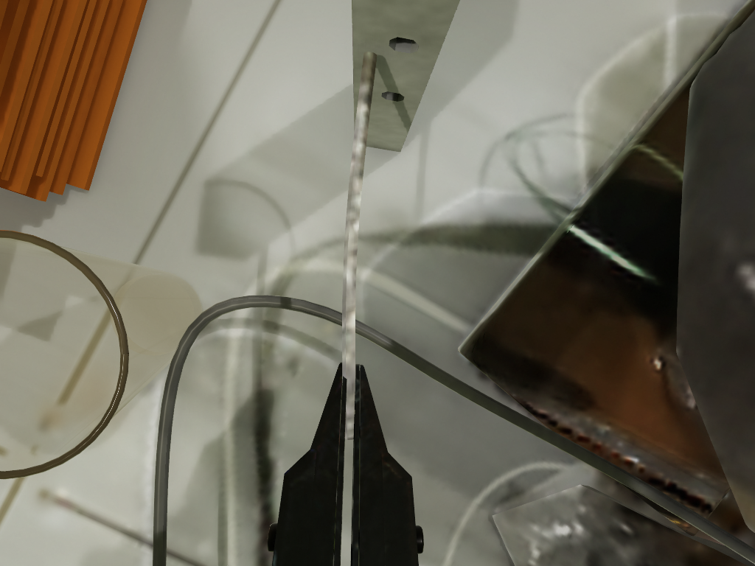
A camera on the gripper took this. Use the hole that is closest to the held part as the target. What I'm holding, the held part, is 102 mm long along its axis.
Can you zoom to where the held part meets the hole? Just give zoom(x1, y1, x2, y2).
zoom(290, 0, 450, 160)
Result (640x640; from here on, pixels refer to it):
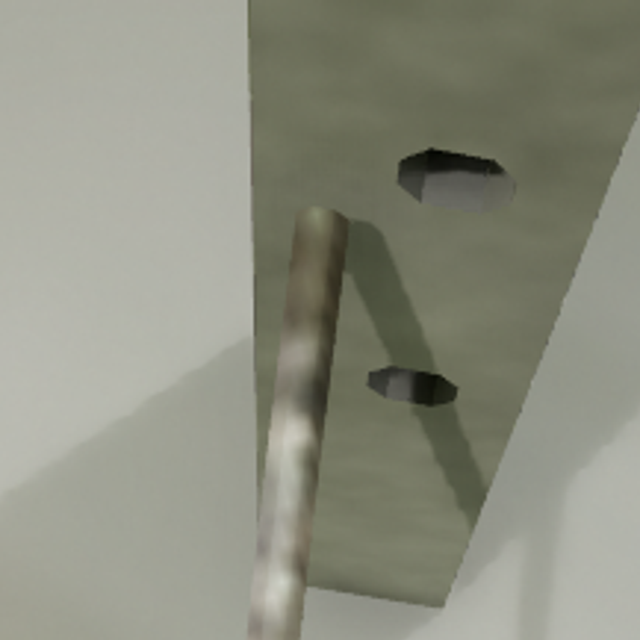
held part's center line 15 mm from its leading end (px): [310, 451]
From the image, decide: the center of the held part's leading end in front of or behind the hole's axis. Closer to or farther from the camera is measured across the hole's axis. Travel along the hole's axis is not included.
behind
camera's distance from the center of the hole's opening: 12.4 cm
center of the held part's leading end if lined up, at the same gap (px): [449, 229]
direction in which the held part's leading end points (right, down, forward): [0.05, -1.00, -0.04]
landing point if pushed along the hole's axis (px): [328, 172]
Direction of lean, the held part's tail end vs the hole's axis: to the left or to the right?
right
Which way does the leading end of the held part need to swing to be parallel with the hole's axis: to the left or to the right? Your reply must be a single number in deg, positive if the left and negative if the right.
-6
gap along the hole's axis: 3.0 mm
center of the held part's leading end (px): [322, 219]
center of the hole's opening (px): [456, 182]
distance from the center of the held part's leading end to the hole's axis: 8.5 mm
